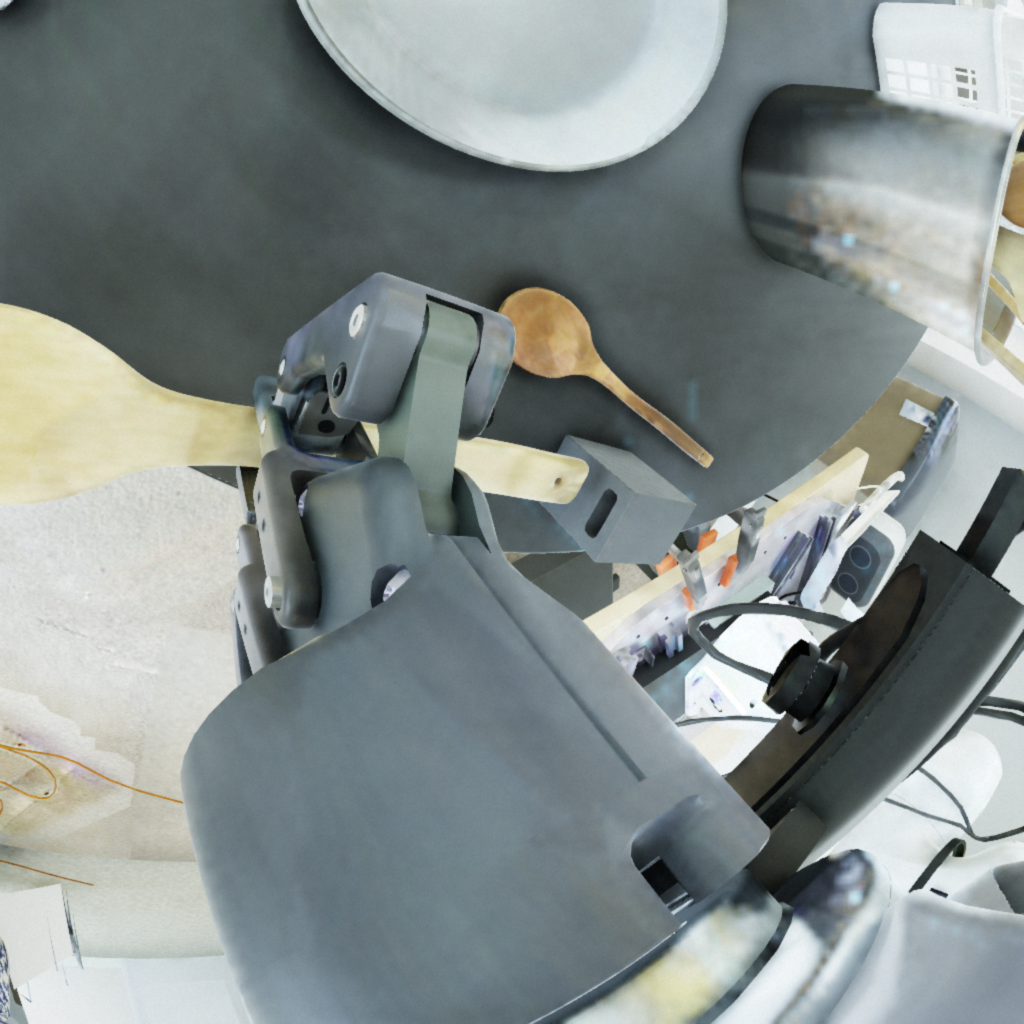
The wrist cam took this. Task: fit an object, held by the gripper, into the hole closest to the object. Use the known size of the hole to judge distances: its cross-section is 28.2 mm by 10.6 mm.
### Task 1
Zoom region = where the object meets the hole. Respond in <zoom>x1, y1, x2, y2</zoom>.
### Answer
<zoom>410, 350, 670, 610</zoom>
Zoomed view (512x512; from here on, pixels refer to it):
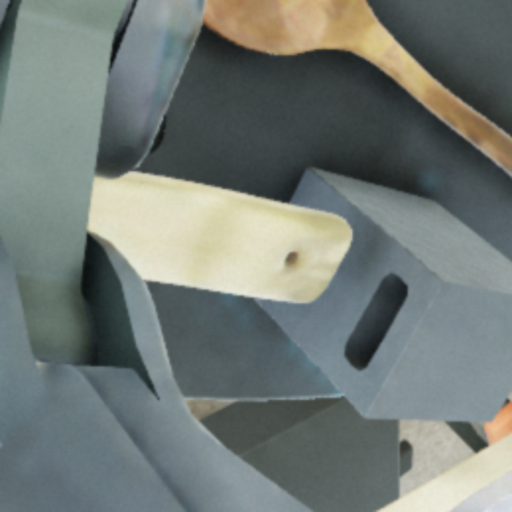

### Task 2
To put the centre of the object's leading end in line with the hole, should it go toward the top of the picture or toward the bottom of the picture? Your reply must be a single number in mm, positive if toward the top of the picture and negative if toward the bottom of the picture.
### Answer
-14

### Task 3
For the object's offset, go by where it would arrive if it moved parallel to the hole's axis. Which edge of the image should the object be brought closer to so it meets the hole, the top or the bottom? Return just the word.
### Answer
bottom
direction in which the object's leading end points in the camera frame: [0.73, 0.05, 0.68]
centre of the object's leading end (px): [333, 261]
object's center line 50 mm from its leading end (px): [189, 240]

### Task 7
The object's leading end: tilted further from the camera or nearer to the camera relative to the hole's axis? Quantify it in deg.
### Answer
further, 5°

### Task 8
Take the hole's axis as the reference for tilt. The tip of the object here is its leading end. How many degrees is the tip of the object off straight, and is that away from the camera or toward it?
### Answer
5°, away from the camera
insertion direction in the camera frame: [0.79, 0.09, 0.61]
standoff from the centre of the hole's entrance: 15 mm
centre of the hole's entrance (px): [375, 322]

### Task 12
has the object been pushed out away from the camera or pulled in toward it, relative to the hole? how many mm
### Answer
pushed out away from the camera, 4 mm

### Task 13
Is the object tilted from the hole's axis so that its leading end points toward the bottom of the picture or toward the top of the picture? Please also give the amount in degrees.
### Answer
up, 1°

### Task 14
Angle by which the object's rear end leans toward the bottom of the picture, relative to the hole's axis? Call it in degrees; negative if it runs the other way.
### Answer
+1
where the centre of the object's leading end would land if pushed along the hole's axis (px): [372, 269]
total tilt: 6°
